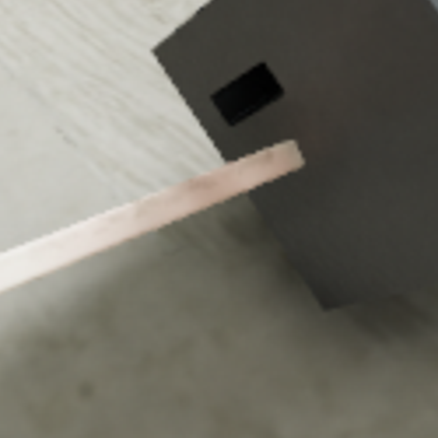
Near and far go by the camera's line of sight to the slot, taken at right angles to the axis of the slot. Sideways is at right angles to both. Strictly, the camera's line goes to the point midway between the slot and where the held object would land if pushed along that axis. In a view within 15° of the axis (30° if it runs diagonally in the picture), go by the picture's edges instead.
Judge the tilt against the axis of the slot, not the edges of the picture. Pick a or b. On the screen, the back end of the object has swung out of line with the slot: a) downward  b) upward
b

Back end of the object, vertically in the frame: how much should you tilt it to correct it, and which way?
11.5°, down

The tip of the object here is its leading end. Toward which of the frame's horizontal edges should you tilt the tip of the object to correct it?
Toward the top edge

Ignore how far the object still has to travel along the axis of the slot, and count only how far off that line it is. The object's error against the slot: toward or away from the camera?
Toward

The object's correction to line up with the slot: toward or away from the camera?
Away

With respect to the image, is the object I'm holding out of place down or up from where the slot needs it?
down

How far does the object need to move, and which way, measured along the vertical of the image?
9.9 mm toward the top

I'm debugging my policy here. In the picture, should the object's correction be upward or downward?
Upward

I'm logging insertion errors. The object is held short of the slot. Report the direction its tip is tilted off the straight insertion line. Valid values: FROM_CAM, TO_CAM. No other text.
FROM_CAM

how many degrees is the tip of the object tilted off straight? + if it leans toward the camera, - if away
-7.4°

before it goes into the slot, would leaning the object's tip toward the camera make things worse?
no
